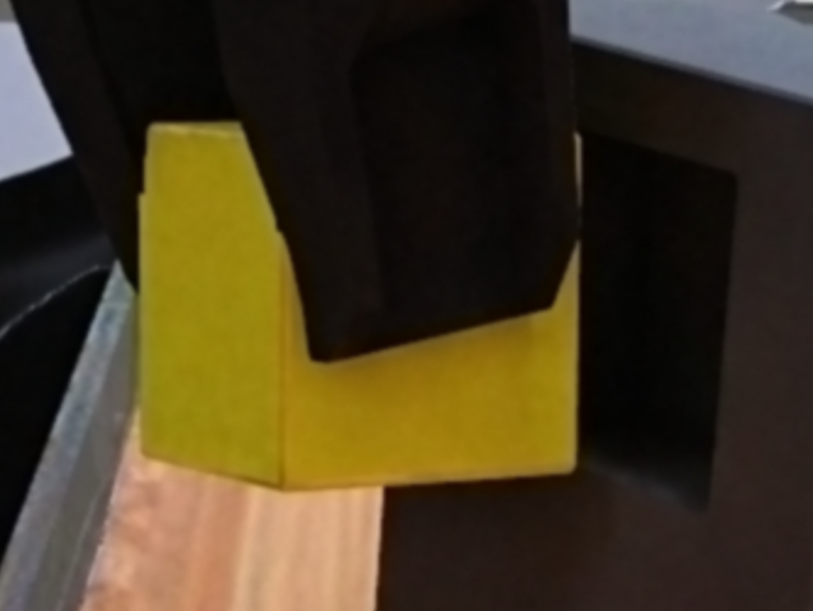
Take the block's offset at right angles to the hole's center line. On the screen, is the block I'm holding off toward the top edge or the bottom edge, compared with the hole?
top

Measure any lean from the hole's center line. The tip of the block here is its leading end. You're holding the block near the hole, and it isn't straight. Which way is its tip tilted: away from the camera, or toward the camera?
toward

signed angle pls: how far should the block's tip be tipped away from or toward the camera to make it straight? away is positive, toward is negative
+8°

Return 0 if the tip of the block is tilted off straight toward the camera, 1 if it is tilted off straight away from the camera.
0

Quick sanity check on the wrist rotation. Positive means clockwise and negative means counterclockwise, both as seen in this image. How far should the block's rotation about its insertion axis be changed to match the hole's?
8°

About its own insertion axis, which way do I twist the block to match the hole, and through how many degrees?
Clockwise, through 8 degrees.

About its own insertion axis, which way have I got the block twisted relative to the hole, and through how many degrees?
Counterclockwise, through 8 degrees.

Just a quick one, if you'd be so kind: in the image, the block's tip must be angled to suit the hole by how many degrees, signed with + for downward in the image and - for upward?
-3°

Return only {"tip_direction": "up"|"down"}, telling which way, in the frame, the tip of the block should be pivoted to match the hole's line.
{"tip_direction": "up"}

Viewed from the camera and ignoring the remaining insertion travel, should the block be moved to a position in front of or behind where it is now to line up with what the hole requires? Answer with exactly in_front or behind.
in_front
